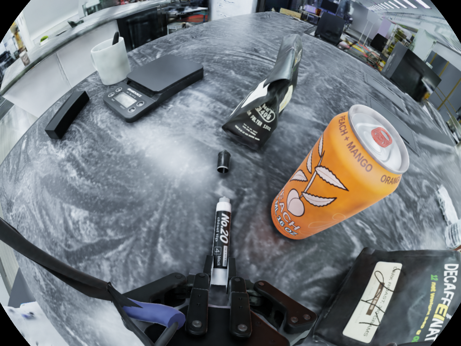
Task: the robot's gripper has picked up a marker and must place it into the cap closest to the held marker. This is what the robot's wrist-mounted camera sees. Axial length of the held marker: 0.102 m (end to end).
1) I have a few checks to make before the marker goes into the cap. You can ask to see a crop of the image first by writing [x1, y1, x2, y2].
[180, 160, 280, 260]
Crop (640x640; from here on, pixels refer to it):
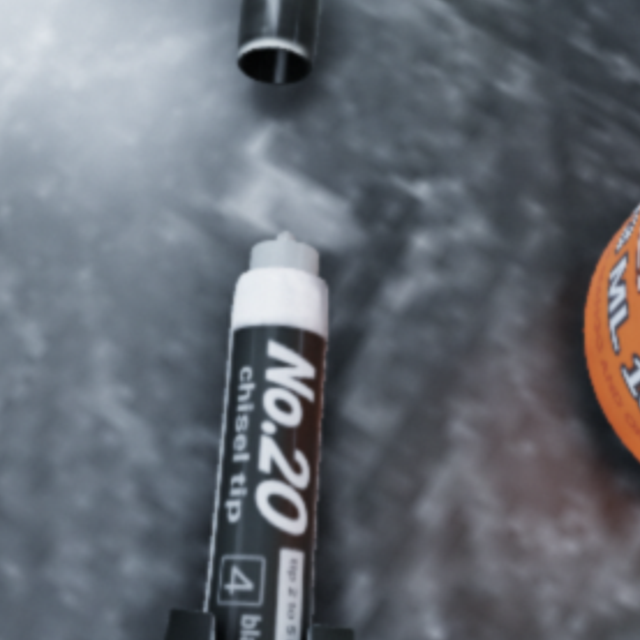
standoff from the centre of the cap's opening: 34.6 mm
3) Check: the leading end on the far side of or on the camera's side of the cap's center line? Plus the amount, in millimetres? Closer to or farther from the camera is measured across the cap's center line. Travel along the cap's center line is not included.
far side, 2.1 mm
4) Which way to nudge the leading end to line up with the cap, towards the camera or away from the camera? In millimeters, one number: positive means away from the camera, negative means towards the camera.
-2.1
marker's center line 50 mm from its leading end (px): (266, 495)
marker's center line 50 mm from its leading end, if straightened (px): (264, 496)
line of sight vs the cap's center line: 59°
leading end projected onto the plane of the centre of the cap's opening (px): (300, 74)
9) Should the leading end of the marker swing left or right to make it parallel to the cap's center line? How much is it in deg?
0°
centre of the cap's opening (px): (274, 66)
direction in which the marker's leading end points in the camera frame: [0.06, -0.85, 0.52]
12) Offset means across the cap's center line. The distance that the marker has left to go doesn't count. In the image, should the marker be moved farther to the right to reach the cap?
No
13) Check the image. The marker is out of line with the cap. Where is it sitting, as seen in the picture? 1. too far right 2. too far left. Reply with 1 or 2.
1
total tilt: 1°
